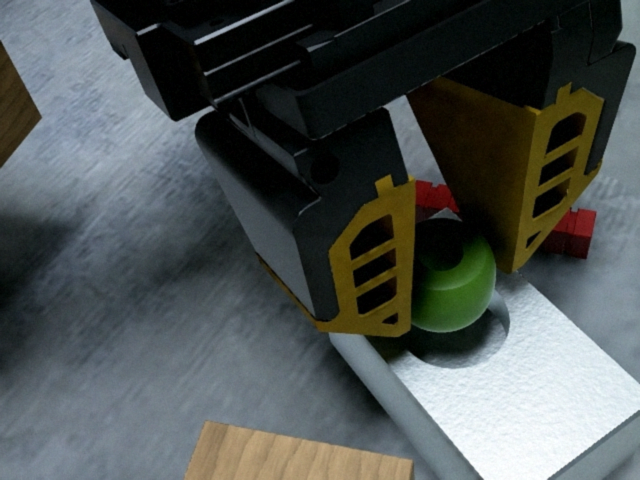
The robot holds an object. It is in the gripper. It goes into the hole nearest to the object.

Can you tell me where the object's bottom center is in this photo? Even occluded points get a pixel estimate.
(440, 295)
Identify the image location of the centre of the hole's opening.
(451, 318)
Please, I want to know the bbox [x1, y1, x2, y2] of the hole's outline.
[395, 273, 509, 368]
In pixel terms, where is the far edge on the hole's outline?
(451, 273)
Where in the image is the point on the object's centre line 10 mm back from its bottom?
(440, 274)
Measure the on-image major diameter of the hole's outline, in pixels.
115
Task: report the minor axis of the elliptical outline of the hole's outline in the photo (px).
95
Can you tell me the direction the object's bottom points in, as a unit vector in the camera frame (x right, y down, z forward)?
[0.12, 0.61, 0.78]
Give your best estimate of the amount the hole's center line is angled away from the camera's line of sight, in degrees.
33
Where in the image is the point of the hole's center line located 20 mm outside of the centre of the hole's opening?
(452, 275)
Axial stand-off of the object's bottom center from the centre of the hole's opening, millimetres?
4.8 mm
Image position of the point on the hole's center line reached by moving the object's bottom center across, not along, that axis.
(451, 308)
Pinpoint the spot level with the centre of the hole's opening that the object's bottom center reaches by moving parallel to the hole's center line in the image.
(440, 305)
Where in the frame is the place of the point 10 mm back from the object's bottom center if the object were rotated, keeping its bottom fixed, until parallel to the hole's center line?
(440, 273)
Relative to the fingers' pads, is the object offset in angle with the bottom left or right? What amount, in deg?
0 degrees
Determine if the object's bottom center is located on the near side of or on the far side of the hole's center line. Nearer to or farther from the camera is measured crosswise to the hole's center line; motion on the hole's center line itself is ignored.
far side
